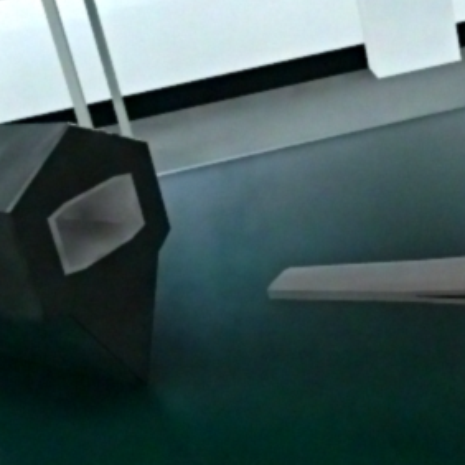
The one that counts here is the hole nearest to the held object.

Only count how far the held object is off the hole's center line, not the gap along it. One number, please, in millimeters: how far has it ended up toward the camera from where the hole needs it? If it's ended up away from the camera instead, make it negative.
+1 mm
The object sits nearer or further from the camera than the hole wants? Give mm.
Nearer, 1 mm.
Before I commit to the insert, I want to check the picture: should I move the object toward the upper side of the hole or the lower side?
Move it toward the upper side in the picture.
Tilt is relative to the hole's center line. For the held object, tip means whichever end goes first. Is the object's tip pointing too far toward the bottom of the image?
Yes
